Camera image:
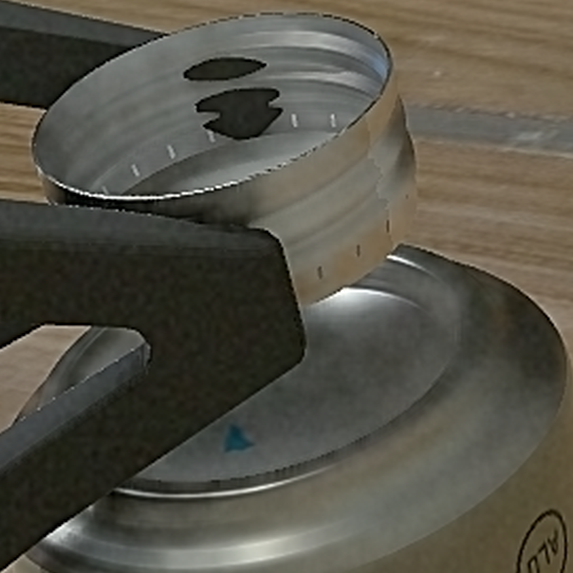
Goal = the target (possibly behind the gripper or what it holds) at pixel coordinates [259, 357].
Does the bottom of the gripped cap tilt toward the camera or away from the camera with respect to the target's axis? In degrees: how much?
away, 1°
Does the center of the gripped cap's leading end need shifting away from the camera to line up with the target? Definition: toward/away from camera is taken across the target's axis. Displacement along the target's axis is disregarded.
yes
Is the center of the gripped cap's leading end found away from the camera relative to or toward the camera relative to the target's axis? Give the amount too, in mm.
toward, 0.9 mm
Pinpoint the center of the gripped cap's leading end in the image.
(250, 238)
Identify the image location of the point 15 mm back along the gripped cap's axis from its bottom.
(215, 117)
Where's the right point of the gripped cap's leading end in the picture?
(417, 190)
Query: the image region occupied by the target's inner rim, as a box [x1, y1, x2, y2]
[65, 250, 458, 476]
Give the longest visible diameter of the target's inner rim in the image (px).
404 px
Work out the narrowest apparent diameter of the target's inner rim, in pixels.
202 px
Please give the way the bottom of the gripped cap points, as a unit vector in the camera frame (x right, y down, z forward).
[0.23, 0.83, 0.51]
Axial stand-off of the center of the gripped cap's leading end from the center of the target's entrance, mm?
14.9 mm
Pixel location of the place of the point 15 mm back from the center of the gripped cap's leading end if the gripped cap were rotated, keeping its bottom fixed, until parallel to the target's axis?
(214, 115)
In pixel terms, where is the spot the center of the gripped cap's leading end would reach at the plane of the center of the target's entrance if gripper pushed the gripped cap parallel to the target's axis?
(283, 354)
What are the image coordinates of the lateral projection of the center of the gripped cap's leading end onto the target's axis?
(225, 241)
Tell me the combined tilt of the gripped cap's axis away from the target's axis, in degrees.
1°
